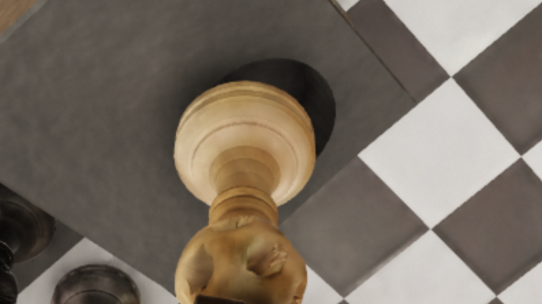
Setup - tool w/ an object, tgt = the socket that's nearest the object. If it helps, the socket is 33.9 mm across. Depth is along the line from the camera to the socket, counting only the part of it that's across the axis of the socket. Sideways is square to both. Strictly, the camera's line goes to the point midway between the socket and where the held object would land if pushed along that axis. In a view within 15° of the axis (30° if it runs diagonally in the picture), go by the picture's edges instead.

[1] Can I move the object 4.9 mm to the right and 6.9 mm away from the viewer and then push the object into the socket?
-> No. Swing the object's back end 17 deg to the right and 9 deg away from the viewer, pivoting on its leading end. Then make that move, and push it straight in.
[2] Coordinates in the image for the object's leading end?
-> (246, 138)
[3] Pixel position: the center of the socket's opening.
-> (265, 126)
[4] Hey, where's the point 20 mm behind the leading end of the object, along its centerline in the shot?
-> (243, 195)
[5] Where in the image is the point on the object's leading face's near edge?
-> (214, 84)
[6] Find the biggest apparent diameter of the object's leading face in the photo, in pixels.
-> 137 px
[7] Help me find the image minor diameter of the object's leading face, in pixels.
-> 115 px
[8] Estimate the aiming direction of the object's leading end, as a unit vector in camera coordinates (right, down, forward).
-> [-0.09, -0.50, 0.86]
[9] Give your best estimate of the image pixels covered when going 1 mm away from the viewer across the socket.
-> 3.6
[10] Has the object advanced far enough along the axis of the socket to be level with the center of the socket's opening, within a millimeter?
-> no
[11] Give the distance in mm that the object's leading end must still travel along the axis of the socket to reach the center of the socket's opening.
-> 9.1 mm
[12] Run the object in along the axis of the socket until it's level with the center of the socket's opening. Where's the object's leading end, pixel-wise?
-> (232, 117)
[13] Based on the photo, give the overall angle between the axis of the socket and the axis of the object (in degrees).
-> 19 deg
